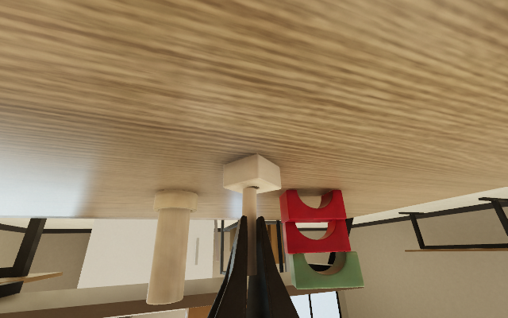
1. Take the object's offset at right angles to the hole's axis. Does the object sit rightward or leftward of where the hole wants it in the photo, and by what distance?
Leftward, 1.9 mm
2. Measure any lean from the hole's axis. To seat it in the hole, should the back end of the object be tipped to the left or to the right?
right
